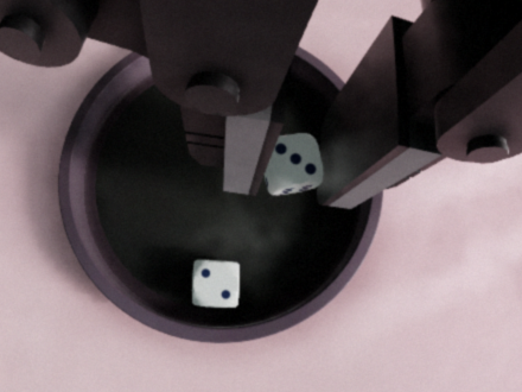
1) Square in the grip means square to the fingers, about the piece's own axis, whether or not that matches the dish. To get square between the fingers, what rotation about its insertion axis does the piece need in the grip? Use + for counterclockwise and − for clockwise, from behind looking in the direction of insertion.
-18°
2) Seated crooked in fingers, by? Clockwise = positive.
-18°
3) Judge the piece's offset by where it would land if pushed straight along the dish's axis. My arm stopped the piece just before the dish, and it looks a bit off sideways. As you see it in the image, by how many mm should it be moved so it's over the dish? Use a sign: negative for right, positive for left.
+15.0 mm
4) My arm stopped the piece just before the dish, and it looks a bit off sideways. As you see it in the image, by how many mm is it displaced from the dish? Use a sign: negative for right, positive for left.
-15.0 mm
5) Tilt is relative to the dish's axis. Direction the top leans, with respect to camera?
Toward the camera.
